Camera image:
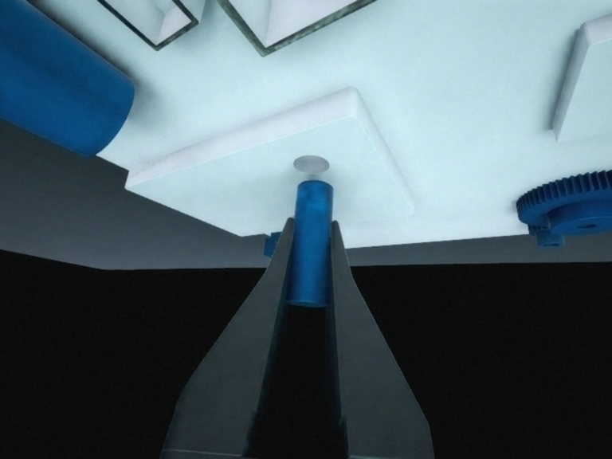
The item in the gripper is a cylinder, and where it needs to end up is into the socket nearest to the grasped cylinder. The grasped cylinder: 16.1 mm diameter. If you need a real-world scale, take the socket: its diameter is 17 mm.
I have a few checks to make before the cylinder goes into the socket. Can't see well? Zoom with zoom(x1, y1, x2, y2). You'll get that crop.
zoom(150, 70, 420, 340)
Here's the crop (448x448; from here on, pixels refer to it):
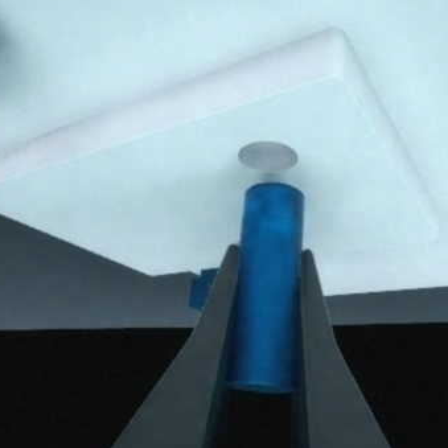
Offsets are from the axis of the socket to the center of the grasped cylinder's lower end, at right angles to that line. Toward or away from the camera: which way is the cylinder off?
Toward the camera
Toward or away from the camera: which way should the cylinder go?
Away from the camera
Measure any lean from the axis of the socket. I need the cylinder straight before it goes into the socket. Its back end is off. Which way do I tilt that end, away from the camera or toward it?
Away from the camera.
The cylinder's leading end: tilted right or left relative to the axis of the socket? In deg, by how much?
1° right
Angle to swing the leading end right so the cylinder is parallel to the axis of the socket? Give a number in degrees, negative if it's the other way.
-1
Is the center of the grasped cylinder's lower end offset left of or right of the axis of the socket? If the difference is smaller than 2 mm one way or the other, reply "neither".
Right
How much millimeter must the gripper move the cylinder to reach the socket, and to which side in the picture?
3 mm to the left
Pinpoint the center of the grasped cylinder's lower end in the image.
(274, 196)
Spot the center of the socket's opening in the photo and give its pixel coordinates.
(268, 158)
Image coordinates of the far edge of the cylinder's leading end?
(273, 210)
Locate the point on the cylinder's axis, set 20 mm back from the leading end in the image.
(269, 267)
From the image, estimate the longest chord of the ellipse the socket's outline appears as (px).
59
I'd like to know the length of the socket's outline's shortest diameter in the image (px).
31
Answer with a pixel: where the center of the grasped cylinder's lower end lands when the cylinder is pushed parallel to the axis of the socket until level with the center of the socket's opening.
(277, 144)
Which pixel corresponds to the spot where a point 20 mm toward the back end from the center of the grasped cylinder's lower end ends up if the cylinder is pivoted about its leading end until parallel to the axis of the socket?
(270, 268)
